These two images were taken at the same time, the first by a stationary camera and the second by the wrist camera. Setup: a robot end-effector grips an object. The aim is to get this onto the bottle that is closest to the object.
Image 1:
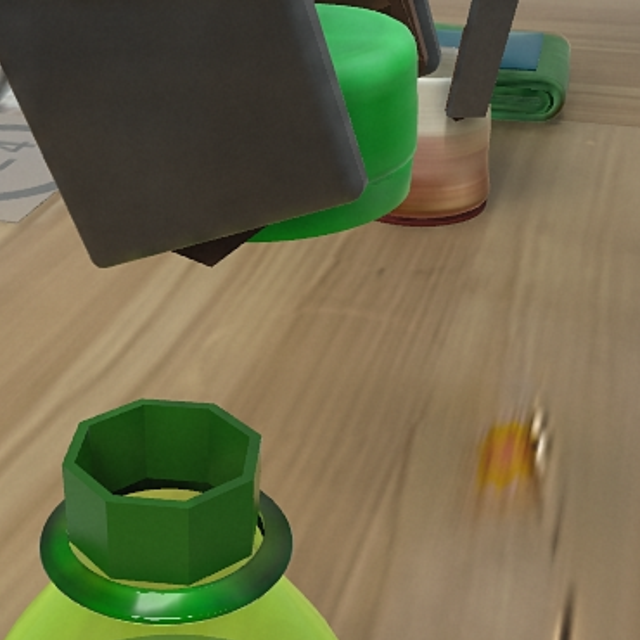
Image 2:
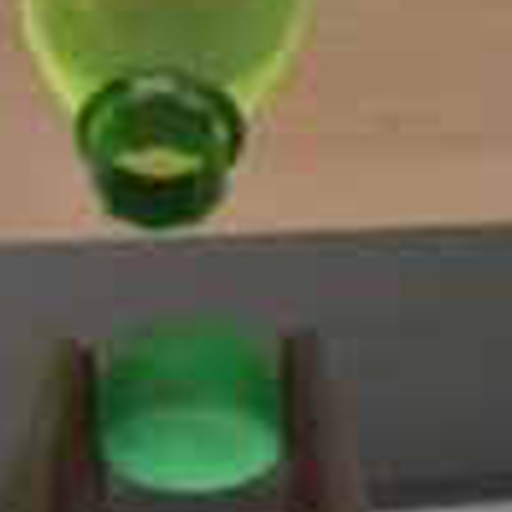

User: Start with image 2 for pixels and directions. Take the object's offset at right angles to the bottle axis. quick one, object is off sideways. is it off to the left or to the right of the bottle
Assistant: to the right
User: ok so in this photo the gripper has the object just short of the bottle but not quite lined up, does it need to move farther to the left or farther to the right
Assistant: farther to the left
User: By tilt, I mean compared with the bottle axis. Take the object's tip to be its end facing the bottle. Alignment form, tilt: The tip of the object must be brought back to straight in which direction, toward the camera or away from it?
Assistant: The tip must be brought back 3° toward the camera.
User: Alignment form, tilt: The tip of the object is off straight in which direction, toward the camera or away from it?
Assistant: The tip is off straight by 3° away from the camera.
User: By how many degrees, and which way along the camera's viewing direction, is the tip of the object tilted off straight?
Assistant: 3° away from the camera
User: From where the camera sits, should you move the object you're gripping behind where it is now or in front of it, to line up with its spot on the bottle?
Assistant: In front
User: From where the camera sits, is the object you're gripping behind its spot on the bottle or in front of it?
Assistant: Behind
